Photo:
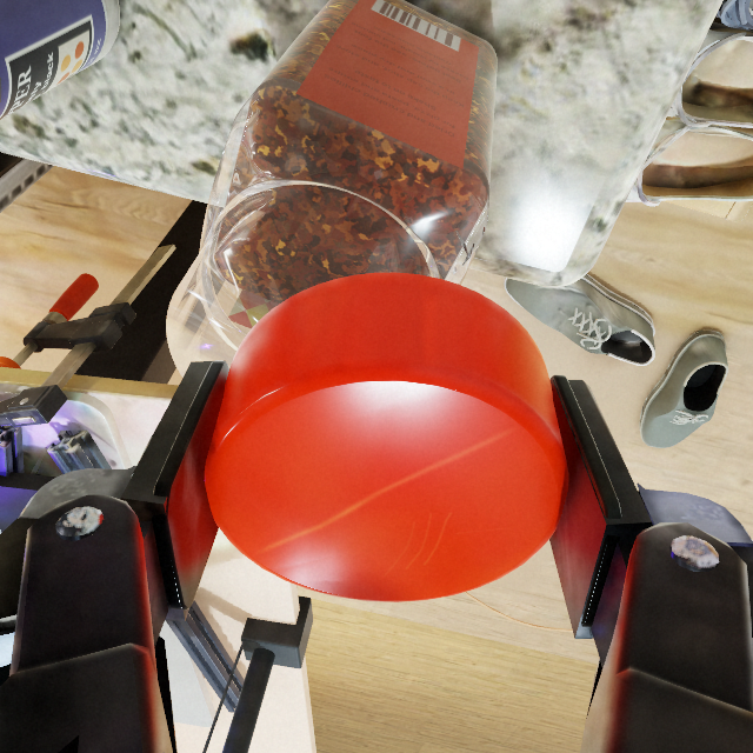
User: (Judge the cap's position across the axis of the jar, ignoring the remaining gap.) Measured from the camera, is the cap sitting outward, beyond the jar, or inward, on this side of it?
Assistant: Inward
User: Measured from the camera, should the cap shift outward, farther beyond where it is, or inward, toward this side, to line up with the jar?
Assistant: Outward
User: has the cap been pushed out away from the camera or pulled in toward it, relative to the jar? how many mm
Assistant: pulled in toward the camera, 5 mm
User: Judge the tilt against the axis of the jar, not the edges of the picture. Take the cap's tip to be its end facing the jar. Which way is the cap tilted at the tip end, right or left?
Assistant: Left
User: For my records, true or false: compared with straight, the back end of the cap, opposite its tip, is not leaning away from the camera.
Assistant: True
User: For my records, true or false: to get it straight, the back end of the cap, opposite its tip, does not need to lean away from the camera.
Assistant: False
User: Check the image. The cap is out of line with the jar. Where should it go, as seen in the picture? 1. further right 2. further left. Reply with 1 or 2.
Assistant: 2
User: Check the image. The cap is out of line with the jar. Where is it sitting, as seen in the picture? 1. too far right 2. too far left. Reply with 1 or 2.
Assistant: 1
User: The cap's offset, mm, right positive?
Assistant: 19 mm
